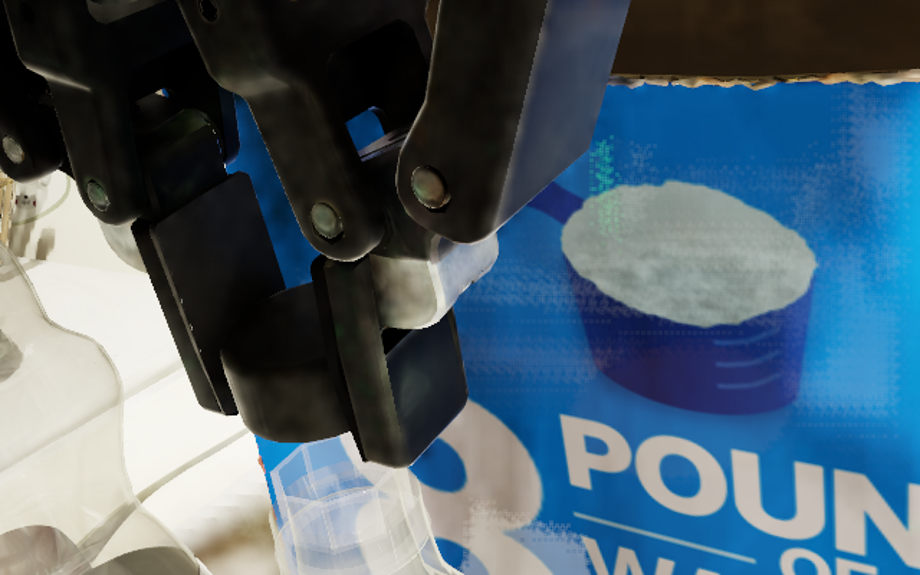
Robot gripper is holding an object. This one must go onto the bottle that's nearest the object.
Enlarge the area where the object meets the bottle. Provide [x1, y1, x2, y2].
[180, 190, 550, 560]
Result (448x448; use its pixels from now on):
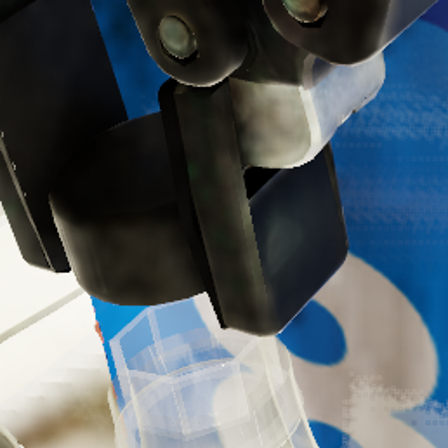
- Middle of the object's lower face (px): (178, 238)
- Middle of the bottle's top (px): (189, 333)
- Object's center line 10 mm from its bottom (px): (158, 178)
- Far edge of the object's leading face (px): (165, 186)
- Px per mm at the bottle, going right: 6.9
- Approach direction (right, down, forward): [0.15, 0.91, 0.39]
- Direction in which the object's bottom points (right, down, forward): [0.21, 0.85, 0.48]
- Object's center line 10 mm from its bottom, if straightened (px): (164, 173)
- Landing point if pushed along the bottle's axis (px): (202, 343)

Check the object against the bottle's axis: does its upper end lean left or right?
Left

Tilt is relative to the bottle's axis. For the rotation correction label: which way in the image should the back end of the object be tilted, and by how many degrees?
Right, 5°

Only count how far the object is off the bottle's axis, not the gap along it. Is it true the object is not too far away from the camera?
Yes

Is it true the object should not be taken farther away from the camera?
No

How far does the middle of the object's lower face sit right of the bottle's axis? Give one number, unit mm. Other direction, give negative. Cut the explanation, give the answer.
1.5

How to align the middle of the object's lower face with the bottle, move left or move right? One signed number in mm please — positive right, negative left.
-1.5

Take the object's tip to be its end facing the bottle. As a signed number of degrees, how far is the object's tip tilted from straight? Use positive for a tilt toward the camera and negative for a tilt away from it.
-5°
